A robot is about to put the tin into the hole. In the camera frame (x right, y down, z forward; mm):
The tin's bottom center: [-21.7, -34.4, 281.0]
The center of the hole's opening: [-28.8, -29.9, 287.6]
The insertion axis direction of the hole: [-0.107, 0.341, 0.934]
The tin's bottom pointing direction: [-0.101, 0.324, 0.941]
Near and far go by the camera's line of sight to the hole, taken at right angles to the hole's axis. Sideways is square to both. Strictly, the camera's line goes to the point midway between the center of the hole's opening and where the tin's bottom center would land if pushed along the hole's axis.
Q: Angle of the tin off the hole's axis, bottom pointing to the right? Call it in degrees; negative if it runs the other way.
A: 0
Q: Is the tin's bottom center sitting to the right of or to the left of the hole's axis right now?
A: Right
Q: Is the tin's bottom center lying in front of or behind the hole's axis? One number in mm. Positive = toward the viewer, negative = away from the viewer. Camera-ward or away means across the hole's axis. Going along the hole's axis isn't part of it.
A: -2
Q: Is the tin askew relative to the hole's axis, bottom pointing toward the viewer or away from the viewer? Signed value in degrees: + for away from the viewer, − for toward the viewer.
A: 1
